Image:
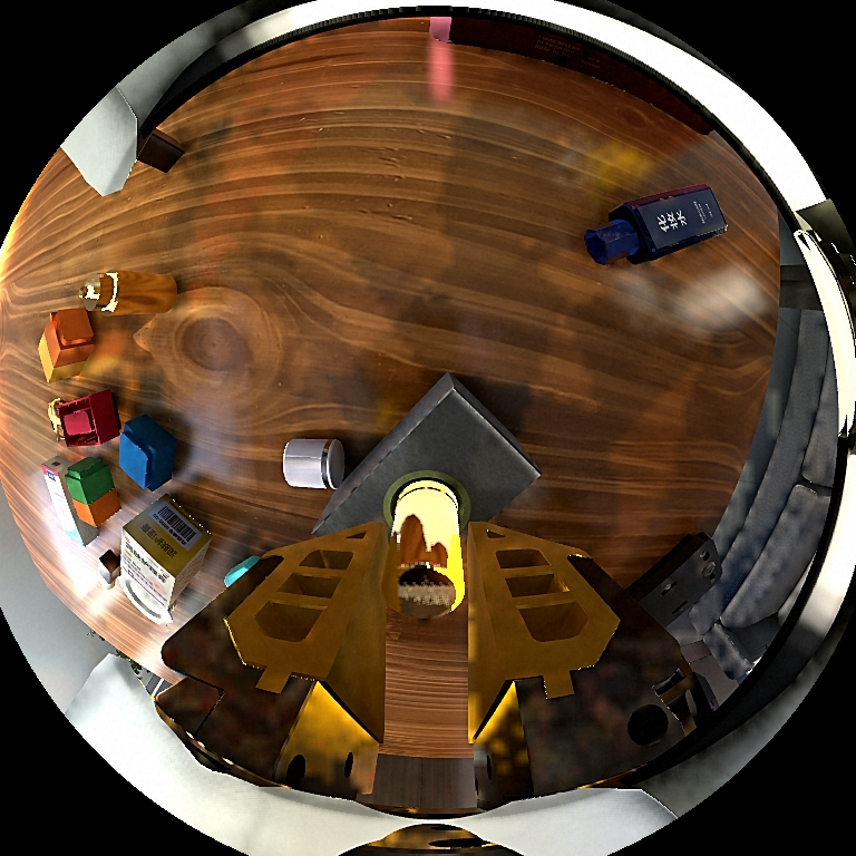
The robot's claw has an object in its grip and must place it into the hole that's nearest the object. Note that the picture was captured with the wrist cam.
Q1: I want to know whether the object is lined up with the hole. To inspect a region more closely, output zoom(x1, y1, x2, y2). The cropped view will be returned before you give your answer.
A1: zoom(300, 370, 520, 590)
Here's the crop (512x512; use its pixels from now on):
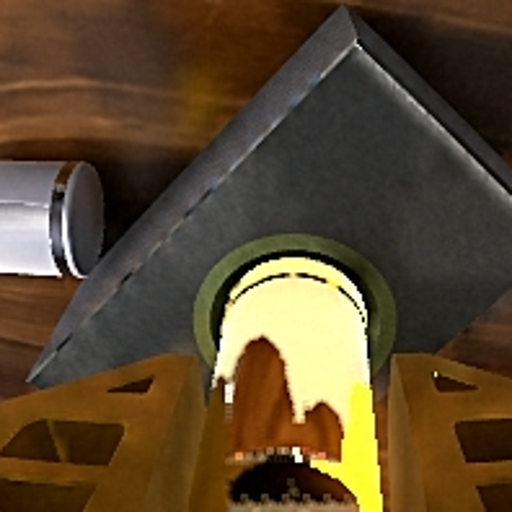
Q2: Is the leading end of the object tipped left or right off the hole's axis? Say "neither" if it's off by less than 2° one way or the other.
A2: neither
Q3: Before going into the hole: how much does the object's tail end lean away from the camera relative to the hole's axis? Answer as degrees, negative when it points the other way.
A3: 1
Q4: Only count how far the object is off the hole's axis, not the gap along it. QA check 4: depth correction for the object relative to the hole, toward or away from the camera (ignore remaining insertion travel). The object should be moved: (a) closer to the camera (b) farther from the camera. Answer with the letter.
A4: b
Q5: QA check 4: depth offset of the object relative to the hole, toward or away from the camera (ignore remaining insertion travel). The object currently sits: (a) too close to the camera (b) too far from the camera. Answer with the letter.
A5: a
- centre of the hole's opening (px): x=294, y=326
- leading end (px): x=295, y=320
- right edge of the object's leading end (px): x=365, y=322
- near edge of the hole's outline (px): x=297, y=249
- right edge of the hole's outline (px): x=379, y=328
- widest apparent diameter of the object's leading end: 141 px
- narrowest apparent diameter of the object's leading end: 118 px
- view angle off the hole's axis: 32°
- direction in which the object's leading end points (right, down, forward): [0.02, -0.31, 0.95]
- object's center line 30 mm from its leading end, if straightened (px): x=290, y=453
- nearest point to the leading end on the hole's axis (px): x=294, y=331
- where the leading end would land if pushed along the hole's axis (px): x=295, y=315
